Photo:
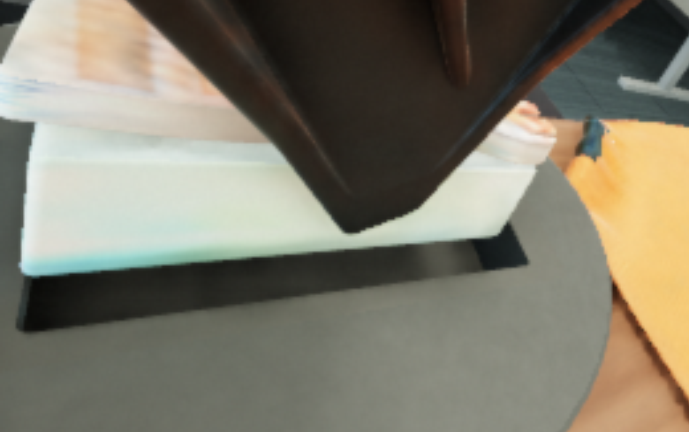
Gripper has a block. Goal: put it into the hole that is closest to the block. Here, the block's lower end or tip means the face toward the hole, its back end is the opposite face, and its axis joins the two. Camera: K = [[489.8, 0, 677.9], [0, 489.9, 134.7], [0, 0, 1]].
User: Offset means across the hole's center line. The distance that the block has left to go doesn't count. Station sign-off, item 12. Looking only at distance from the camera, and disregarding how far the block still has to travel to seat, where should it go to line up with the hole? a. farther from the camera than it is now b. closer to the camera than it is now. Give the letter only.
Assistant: b

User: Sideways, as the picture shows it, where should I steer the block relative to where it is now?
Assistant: Further right
